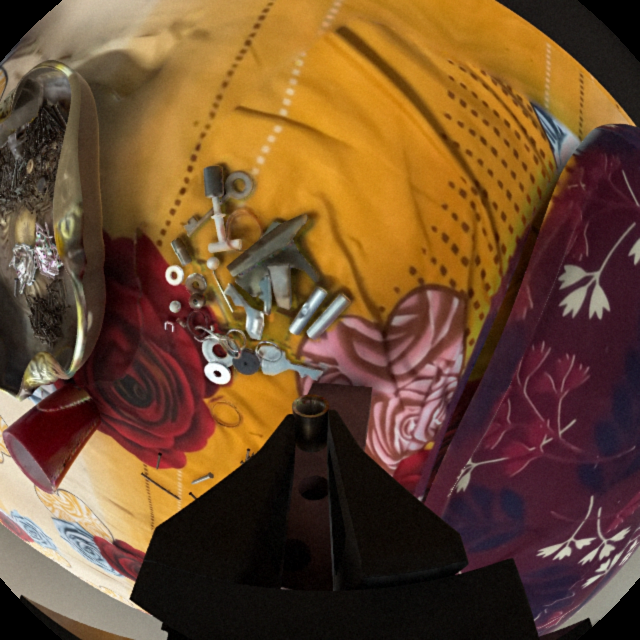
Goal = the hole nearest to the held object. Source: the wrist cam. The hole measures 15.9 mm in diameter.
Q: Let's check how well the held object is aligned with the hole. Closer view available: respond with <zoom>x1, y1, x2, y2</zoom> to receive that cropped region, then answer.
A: <zoom>260, 380, 430, 550</zoom>
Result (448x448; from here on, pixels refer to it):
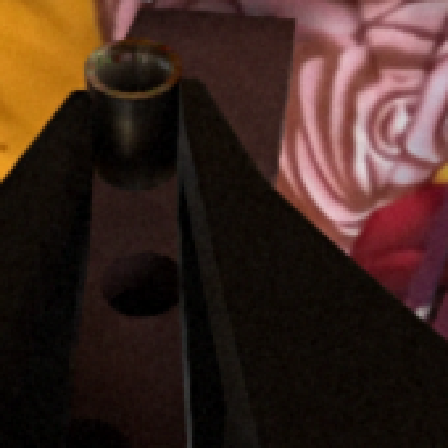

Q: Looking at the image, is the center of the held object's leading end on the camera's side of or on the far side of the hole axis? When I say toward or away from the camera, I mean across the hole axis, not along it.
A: Far side

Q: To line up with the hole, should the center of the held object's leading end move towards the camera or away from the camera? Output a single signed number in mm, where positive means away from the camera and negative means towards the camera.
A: -4.8
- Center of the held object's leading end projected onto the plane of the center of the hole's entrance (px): x=142, y=263
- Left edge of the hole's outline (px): x=99, y=285
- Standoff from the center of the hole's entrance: 29.0 mm
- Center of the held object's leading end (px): x=136, y=158
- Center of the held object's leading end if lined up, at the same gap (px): x=136, y=179
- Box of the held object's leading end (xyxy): [91, 128, 180, 191]

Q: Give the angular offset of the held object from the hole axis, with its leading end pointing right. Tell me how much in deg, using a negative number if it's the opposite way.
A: -1

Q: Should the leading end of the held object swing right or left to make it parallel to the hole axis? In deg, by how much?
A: 1 deg right
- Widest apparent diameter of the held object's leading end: 89 px
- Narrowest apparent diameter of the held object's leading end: 62 px

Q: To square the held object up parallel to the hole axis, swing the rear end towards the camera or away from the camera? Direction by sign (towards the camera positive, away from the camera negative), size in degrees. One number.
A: -2
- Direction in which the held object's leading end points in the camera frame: [0.00, 0.93, 0.37]
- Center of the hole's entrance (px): x=143, y=283
